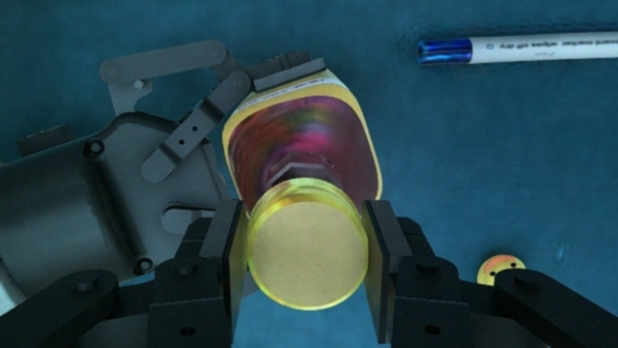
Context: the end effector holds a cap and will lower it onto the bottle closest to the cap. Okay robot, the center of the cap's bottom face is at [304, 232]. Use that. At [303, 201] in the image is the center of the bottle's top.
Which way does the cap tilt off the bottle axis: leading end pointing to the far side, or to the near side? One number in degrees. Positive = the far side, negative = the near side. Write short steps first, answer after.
If it were straight, the cap would be seen about 19° from end-on
It's seen about 14° from end-on
Its back end leans 19 - 14 = 5° to the near side, so its leading end points to the far side
So: 5

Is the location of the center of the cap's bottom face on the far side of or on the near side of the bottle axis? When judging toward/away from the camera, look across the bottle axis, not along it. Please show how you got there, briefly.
Leading end at [304, 232], bottle at [303, 201]
Gap along the axis ≈ 24.8 mm
Pushed straight on, it lands at [303, 208]
Its miss has a component of 7.1 px to the far side
Scale that way ≈ 2.9 px/mm
Offset = 7.1 / 2.9 = 2.4 mm
So: Far side

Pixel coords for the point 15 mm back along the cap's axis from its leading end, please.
[306, 246]

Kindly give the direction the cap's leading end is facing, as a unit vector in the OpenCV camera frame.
[-0.03, -0.15, 0.99]

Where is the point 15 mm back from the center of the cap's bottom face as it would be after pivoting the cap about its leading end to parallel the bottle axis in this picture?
[305, 251]
